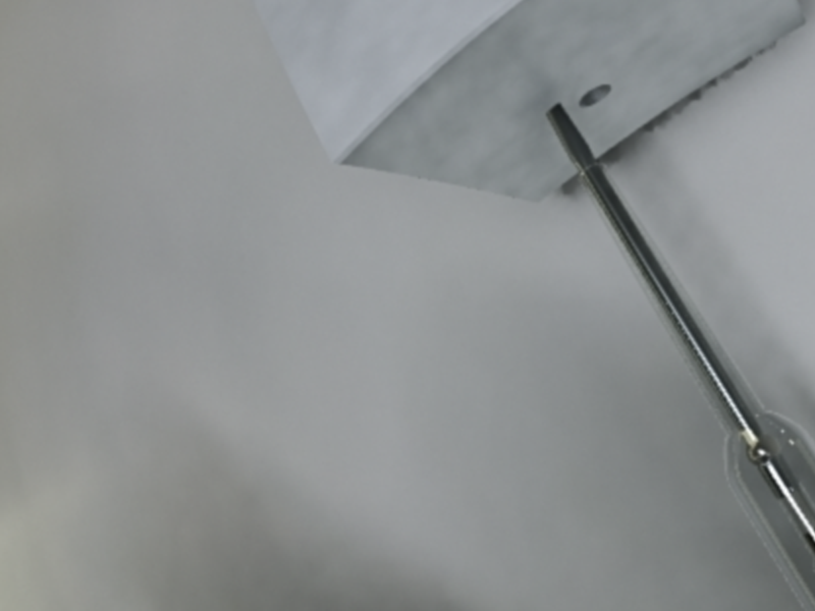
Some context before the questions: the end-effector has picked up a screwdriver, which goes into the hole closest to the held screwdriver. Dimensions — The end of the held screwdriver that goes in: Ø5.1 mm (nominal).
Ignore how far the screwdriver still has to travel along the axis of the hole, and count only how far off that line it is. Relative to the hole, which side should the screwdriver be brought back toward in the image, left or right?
Right
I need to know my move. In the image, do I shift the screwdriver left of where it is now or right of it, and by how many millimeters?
Right of it, 6.6 mm
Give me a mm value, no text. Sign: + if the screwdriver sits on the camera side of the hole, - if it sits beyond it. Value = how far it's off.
6.2
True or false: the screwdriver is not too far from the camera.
True
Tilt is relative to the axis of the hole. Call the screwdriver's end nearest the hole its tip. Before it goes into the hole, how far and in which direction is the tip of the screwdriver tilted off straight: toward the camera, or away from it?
2° away from the camera
